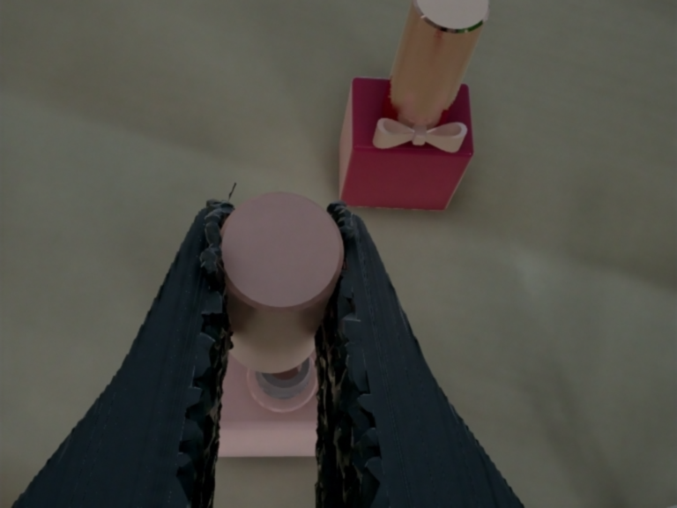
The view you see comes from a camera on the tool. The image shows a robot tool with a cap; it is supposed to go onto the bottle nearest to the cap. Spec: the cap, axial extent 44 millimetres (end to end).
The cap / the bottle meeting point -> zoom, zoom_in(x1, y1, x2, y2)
zoom_in(150, 190, 380, 420)
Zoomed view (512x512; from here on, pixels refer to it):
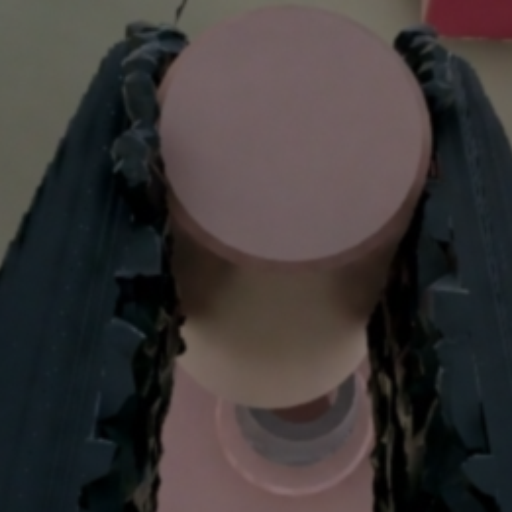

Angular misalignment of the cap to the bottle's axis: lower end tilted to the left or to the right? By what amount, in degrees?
1° left

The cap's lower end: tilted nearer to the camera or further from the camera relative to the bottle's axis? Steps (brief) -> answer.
Lower end at (270, 297)
30 mm back along its center line: (283, 199)
If it were straight, that would be at (282, 148)
The difference has a component of 49.2 px nearer to the camera
At about 15.03 px/mm, that's 49.2 / 15.03 = 3.3 mm
Its back end leans asin(3.3 / 30) = 6° that way, so its lower end points further from the camera
So: Further

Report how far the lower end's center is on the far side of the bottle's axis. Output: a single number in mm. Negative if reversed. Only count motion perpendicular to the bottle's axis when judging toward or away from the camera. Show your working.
Lower end at (270, 297), bottle at (299, 385)
Gap along the axis ≈ 20.5 mm
Pushed straight on, it lands at (265, 368)
Its miss has a component of 13.6 px further from the camera
Scale that way ≈ 11.03 px/mm
Offset = 13.6 / 11.03 = 1.2 mm
So: 1.2

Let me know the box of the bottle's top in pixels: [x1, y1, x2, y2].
[241, 330, 356, 442]

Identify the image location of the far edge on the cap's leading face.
(283, 190)

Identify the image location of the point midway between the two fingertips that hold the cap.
(288, 91)

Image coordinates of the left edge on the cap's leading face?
(159, 285)

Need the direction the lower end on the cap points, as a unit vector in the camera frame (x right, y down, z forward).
[-0.11, 0.28, 0.95]

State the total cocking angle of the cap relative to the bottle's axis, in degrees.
6
